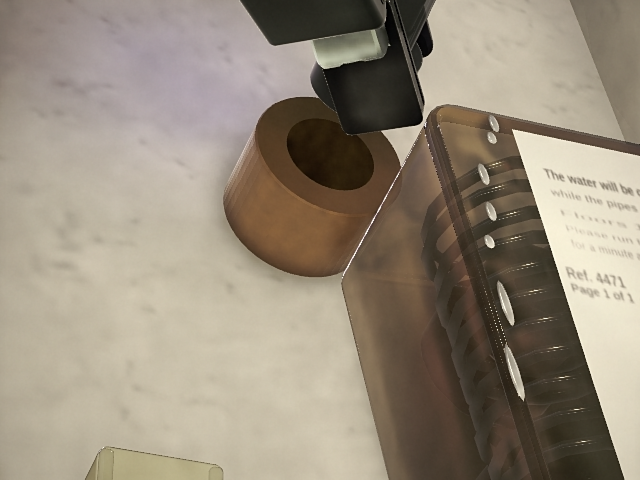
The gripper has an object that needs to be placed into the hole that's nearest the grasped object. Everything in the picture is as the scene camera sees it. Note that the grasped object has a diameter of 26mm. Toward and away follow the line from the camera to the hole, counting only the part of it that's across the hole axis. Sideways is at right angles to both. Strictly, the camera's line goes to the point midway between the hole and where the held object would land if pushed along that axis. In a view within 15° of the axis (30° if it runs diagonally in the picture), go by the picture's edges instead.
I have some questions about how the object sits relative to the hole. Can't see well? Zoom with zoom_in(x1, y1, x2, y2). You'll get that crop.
zoom_in(210, 0, 480, 270)
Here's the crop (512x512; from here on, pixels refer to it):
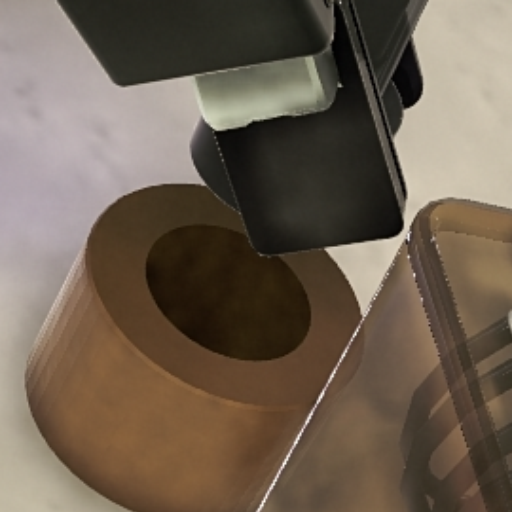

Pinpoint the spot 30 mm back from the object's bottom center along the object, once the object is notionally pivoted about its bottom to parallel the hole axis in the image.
[359, 18]

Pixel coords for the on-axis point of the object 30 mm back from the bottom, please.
[355, 5]

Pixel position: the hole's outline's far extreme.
[257, 240]

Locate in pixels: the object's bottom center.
[273, 174]

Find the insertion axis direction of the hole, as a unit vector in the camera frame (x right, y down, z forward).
[-0.37, 0.62, 0.70]

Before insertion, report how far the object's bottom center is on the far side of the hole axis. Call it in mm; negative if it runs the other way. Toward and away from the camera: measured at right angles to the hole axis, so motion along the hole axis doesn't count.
-1.3

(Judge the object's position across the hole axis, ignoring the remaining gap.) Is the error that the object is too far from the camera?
No

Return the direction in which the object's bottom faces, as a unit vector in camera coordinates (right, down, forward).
[-0.35, 0.69, 0.63]

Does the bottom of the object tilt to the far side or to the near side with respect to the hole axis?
near side

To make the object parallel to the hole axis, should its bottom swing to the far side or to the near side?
far side

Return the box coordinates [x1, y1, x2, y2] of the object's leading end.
[188, 114, 356, 237]

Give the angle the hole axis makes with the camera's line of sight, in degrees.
49°

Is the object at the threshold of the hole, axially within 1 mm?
no

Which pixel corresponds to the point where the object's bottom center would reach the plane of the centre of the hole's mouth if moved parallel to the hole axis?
[210, 287]

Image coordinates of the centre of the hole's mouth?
[228, 291]

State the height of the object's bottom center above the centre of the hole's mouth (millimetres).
24.1 mm
